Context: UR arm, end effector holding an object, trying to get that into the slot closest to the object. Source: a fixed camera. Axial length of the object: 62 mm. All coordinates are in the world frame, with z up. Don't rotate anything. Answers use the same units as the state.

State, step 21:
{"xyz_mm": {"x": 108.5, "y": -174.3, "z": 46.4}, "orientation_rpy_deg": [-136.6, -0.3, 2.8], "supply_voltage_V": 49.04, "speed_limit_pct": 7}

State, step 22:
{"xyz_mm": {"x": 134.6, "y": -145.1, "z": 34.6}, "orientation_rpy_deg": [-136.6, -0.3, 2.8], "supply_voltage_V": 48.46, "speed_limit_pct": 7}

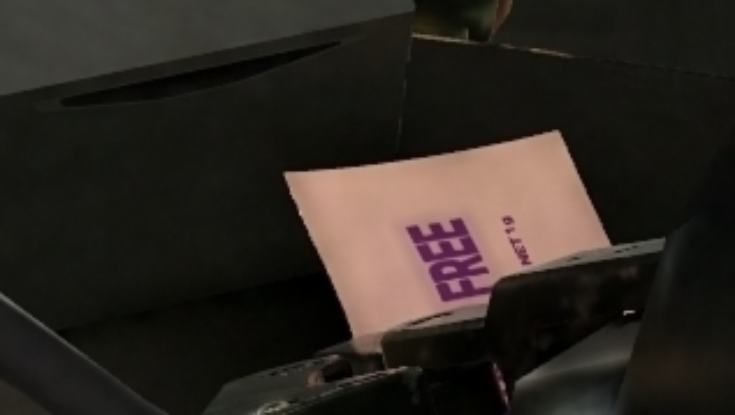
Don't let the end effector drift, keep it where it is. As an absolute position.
{"x": 134.6, "y": -145.1, "z": 34.6}

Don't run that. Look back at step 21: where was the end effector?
{"x": 108.5, "y": -174.3, "z": 46.4}
